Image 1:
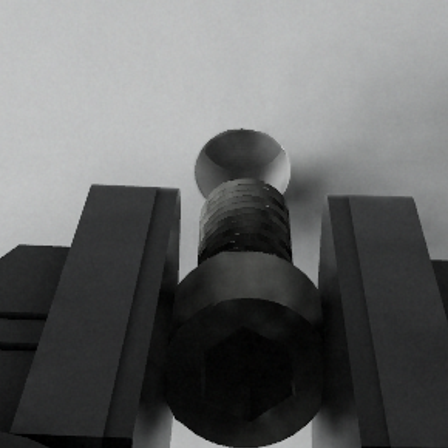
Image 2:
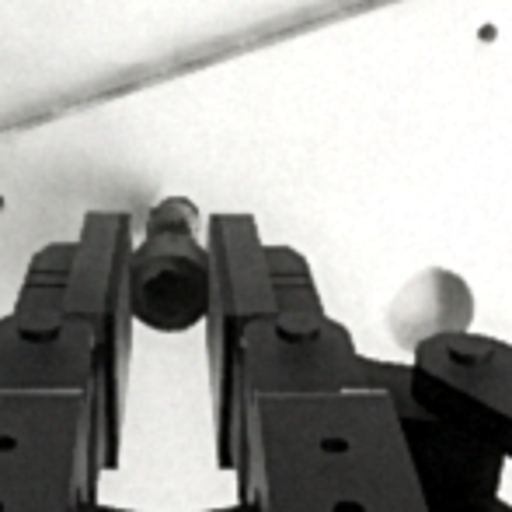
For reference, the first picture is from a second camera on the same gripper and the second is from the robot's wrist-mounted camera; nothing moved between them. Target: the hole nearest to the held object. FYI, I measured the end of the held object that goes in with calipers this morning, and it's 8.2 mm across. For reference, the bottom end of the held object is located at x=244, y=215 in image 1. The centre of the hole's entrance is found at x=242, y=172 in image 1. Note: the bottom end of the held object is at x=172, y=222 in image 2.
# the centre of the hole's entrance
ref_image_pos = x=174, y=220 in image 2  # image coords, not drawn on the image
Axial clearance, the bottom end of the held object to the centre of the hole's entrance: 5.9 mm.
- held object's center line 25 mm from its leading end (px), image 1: x=246, y=353
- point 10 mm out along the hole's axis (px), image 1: x=242, y=221
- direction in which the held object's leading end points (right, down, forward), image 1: [-0.05, -0.27, 0.96]
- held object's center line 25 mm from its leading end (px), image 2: x=169, y=285
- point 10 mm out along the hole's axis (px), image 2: x=173, y=239
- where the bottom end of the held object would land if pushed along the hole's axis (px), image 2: x=173, y=211
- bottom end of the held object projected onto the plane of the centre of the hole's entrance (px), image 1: x=244, y=187
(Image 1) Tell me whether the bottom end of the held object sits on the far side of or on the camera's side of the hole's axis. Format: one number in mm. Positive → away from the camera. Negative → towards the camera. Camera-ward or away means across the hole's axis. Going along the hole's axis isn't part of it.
1.6
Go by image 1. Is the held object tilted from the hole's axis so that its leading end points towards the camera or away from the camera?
away
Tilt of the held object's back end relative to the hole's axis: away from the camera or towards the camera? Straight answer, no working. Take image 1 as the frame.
towards
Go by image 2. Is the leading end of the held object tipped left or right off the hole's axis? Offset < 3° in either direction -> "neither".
neither
